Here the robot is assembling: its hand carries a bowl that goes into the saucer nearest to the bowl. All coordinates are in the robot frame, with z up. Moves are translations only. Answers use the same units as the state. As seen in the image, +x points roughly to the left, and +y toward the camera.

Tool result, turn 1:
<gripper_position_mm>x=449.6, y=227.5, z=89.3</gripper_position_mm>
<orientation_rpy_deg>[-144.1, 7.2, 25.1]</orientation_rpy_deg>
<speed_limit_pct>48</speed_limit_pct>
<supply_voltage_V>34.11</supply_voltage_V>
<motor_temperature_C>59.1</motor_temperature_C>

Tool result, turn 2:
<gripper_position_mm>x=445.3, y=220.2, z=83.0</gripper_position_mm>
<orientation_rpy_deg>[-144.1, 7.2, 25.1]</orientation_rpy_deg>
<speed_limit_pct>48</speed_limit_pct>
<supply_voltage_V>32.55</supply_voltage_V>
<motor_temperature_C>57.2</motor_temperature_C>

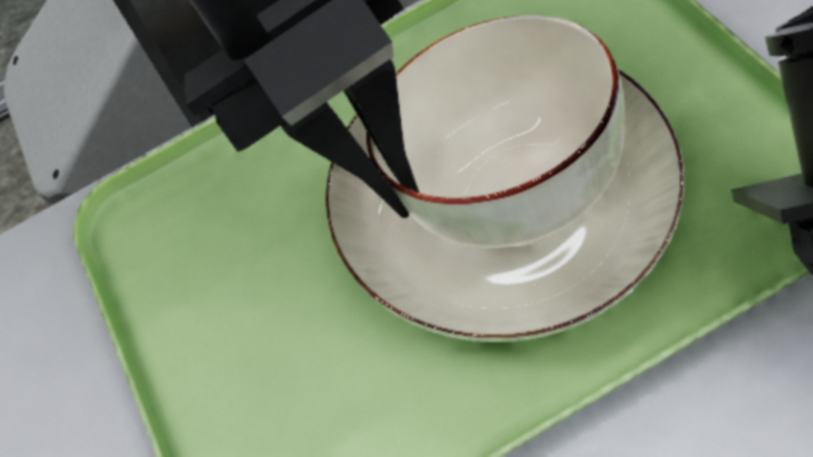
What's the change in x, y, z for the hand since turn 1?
x=-4.3, y=-7.3, z=-6.3

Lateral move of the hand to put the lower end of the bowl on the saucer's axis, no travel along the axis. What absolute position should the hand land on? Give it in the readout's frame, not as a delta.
x=457.7, y=197.8, z=83.0
